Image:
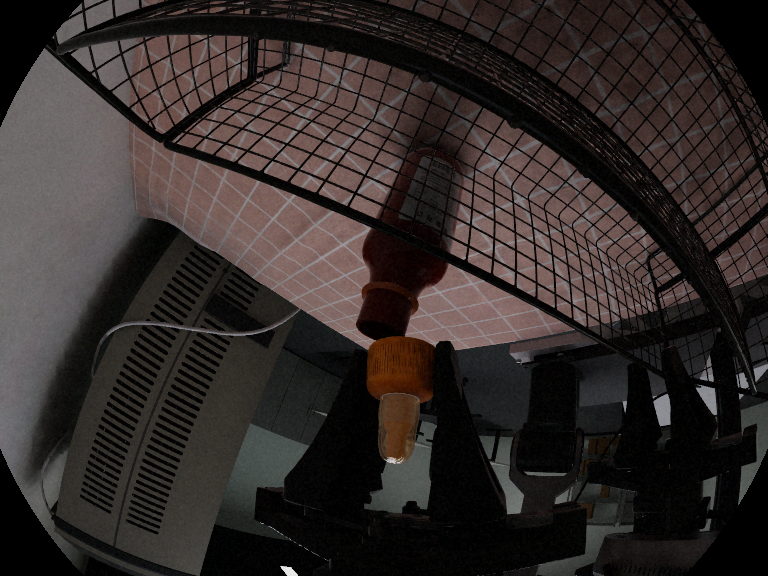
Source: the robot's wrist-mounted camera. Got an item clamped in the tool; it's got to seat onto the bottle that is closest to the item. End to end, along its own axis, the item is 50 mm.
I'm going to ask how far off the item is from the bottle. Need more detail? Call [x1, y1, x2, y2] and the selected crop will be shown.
[290, 270, 540, 520]
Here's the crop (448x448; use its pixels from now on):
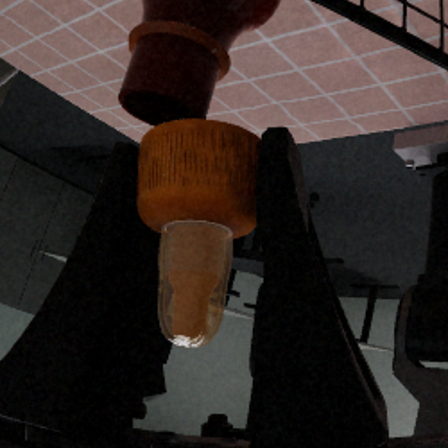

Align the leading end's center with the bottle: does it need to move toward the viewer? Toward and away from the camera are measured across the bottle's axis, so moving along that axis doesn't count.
no

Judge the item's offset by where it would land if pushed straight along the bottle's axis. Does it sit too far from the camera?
No.

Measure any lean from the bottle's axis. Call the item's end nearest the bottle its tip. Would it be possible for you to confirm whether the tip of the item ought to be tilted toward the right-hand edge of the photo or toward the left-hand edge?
It ought to be tilted toward the right-hand edge.

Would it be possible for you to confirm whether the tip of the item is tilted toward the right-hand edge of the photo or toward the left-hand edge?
It is tilted toward the left-hand edge.

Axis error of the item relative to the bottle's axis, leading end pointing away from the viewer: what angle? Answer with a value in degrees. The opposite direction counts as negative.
8

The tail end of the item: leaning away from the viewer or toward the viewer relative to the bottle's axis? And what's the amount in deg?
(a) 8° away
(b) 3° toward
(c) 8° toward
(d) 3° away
c
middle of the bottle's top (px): (160, 111)
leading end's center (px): (203, 150)
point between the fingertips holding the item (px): (205, 150)
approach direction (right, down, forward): [0.28, -0.81, 0.52]
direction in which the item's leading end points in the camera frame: [0.11, -0.77, 0.63]
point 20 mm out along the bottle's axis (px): (137, 180)

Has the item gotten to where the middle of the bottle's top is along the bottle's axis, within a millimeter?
no
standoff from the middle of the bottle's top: 8.3 mm
